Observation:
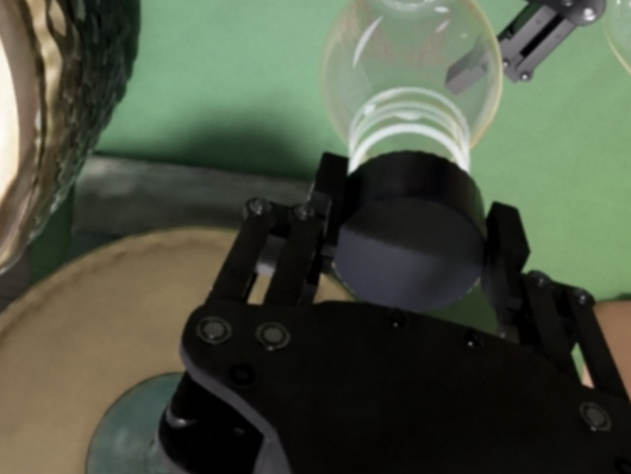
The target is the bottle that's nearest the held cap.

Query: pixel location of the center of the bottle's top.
(408, 178)
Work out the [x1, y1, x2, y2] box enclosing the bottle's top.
[348, 125, 469, 228]
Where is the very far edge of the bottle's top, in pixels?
(408, 229)
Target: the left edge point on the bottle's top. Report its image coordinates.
(348, 177)
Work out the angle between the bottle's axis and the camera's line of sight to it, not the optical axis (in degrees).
33
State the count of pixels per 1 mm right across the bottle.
3.6
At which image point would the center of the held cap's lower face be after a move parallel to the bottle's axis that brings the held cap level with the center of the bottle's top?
(410, 197)
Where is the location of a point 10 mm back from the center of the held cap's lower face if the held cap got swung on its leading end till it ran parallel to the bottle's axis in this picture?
(410, 232)
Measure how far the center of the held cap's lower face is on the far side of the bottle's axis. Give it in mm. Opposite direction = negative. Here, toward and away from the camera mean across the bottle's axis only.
+6
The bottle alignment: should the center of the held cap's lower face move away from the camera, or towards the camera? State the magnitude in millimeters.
6 mm towards
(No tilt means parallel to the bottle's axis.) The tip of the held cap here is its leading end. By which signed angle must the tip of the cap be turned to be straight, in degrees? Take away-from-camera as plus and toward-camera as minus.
+5°
